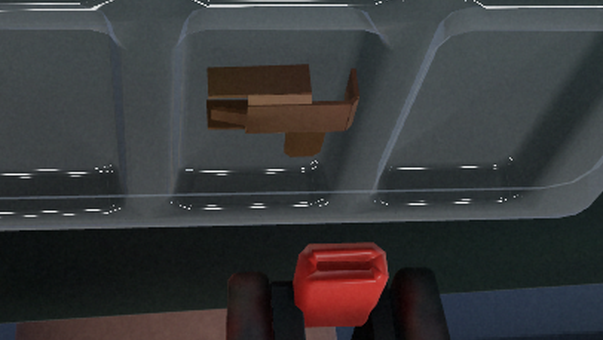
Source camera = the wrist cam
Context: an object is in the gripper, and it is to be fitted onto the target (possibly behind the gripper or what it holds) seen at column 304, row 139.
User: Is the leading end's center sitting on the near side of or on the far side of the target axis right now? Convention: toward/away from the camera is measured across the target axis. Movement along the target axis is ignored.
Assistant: near side
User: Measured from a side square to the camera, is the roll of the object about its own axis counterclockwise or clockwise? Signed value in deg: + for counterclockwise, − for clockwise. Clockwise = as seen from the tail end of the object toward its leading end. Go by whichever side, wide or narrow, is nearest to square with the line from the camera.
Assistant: -9
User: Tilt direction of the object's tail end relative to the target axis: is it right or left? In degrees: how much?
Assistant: 1 deg left
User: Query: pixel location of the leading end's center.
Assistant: (334, 266)
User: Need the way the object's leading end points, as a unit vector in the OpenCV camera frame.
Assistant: [-0.05, -0.88, 0.47]
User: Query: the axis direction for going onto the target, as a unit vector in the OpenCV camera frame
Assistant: [-0.07, -0.88, 0.47]
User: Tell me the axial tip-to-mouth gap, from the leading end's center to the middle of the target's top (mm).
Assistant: 18.2
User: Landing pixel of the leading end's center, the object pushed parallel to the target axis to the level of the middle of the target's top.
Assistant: (315, 108)
